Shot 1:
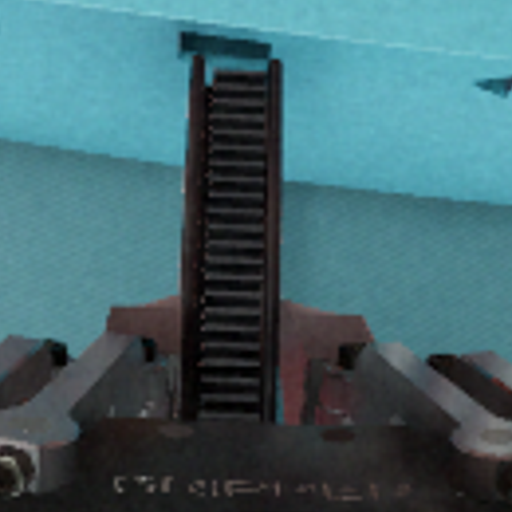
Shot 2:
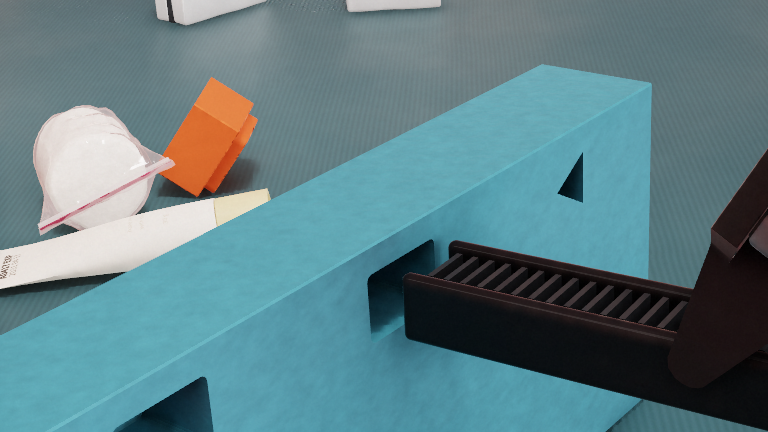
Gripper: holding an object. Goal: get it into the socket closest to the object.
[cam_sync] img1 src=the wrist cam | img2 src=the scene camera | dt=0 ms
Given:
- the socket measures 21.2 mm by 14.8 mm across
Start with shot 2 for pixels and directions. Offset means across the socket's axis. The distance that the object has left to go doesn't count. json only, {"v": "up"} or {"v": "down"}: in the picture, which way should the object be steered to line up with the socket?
{"v": "down"}

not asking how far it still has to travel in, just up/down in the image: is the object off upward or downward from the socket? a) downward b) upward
b

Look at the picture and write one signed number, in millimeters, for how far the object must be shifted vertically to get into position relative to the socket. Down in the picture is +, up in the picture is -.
+1.9 mm

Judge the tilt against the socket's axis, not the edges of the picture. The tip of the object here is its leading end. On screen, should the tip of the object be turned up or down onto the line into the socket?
up

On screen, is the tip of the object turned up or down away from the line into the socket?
down

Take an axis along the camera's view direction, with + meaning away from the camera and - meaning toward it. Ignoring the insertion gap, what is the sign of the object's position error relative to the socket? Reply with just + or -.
+

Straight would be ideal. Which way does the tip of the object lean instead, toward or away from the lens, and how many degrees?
Toward the lens, 5°

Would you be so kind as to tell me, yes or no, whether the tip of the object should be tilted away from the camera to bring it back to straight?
Yes
